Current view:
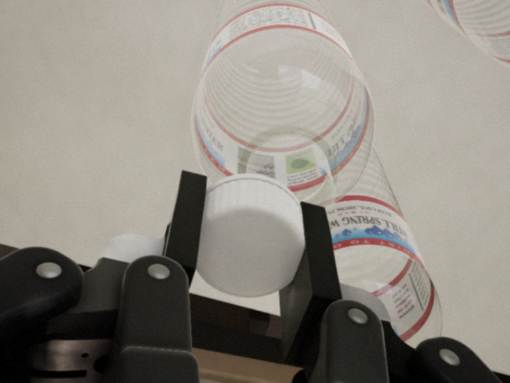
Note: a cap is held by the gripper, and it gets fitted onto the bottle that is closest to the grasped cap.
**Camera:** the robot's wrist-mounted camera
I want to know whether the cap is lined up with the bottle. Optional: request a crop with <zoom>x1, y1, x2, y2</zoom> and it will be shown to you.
<zoom>130, 50, 400, 320</zoom>
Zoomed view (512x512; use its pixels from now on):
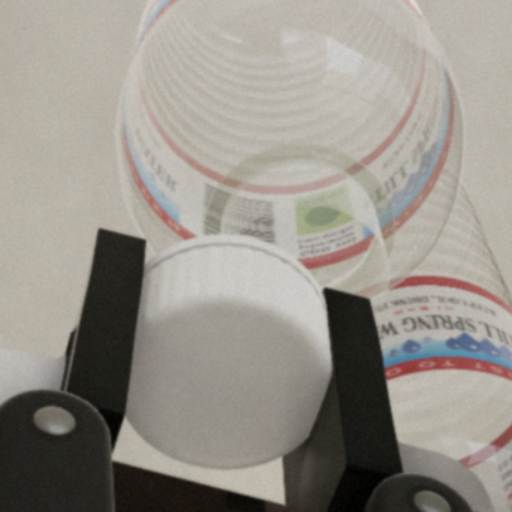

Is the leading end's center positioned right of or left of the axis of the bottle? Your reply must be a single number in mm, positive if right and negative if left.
-11.4

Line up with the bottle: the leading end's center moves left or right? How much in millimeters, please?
11.4 mm right

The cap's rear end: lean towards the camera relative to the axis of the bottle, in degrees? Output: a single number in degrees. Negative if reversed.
0

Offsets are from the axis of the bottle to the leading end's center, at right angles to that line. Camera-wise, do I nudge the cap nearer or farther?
nearer

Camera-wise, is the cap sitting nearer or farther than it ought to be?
farther

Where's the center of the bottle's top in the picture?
(299, 234)

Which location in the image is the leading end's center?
(224, 324)

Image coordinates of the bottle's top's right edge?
(395, 231)

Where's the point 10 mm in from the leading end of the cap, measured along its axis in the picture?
(223, 367)

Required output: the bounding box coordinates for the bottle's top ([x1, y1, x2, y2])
[204, 146, 395, 315]

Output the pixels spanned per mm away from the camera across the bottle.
5.7

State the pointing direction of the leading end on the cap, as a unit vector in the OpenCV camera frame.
[0.00, -0.51, 0.86]

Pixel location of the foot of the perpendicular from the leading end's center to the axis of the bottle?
(307, 315)

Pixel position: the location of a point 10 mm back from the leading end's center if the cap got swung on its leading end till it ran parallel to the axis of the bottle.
(223, 366)

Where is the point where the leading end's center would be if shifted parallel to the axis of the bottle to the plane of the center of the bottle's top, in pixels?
(226, 242)
